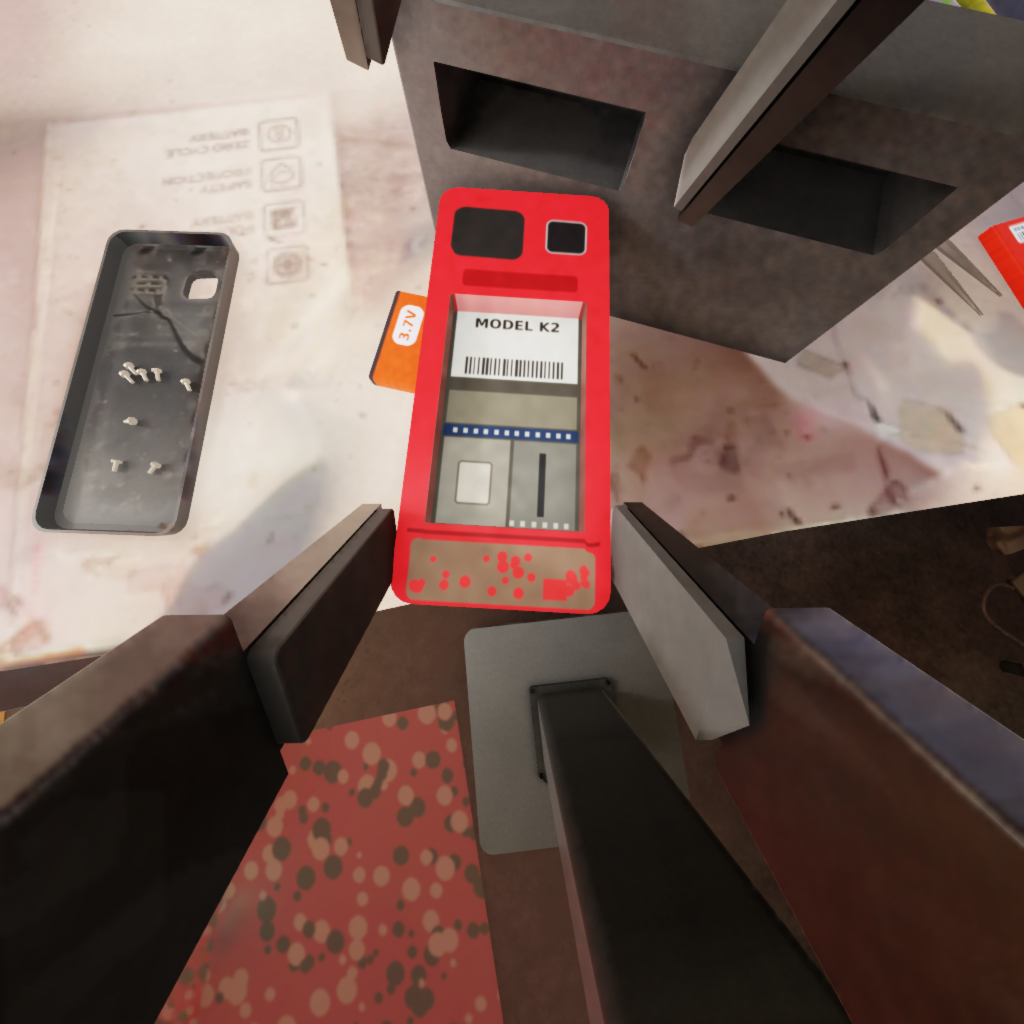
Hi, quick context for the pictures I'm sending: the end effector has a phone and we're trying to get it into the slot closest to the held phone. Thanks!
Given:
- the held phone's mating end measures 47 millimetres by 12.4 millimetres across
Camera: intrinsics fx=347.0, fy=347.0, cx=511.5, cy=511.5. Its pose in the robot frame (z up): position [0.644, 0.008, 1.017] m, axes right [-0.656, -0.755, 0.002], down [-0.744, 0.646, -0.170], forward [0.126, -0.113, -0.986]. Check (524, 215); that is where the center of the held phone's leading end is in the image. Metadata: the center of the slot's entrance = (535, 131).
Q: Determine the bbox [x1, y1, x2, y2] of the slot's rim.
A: [433, 61, 646, 192]
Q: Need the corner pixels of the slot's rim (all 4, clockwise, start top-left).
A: (433, 61), (646, 112), (623, 192), (446, 147)
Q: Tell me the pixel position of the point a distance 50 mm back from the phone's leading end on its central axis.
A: (515, 363)
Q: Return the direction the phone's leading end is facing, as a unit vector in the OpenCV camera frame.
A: [0.06, -0.97, 0.22]
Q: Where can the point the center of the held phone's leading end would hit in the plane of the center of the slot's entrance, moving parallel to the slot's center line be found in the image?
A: (530, 197)
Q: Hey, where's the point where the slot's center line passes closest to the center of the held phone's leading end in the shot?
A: (528, 152)
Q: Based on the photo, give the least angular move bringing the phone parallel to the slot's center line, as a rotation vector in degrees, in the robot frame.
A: [-2, -1, -14]
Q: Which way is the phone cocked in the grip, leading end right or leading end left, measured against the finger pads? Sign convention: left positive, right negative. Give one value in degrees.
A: -4
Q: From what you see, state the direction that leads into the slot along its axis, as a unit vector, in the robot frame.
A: [0.53, -0.85, 0.00]
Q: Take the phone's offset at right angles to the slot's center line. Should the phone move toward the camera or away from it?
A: toward
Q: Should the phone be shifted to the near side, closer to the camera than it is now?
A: Yes
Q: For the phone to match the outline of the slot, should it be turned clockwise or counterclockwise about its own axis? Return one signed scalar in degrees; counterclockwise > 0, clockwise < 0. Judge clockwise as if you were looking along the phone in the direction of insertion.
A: 0
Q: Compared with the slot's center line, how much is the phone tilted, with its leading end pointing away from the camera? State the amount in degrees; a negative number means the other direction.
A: 7
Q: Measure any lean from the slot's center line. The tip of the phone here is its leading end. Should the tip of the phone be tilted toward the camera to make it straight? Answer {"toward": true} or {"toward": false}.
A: {"toward": true}
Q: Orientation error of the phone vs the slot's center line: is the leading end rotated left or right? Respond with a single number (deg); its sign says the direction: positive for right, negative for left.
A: -12
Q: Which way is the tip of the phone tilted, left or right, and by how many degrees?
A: Left, 12 degrees
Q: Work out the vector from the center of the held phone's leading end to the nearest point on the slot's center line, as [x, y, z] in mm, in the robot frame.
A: [-0.4, -0.3, 15.8]
